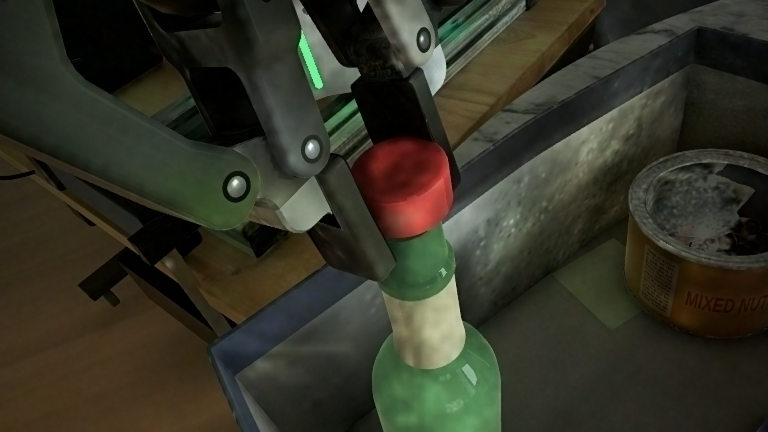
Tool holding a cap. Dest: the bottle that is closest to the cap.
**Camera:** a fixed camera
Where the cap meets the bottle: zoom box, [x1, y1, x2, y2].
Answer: [330, 150, 490, 310]
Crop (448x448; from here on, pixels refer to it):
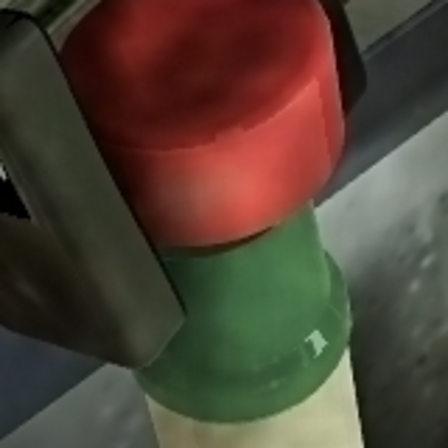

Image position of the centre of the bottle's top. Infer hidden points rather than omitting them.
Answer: (199, 181)

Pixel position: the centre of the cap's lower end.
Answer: (210, 147)

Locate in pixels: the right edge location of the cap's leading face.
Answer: (342, 113)

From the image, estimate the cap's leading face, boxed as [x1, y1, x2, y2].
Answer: [80, 57, 344, 247]

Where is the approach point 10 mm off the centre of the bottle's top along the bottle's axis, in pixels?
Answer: (178, 106)

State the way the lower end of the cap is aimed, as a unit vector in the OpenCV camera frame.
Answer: [0.20, 0.69, 0.70]

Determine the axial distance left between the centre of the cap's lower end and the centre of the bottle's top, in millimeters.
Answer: 4.2 mm

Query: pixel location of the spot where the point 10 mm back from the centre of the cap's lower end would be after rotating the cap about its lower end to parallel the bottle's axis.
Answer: (190, 68)

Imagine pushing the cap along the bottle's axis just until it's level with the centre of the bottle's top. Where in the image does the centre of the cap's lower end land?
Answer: (218, 177)

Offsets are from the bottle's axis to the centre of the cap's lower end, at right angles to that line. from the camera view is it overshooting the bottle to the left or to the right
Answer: to the right

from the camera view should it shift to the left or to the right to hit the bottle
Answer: to the left

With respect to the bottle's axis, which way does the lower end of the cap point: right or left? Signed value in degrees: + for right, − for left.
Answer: -1

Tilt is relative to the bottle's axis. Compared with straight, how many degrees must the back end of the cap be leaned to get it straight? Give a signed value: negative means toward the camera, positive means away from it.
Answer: +2°
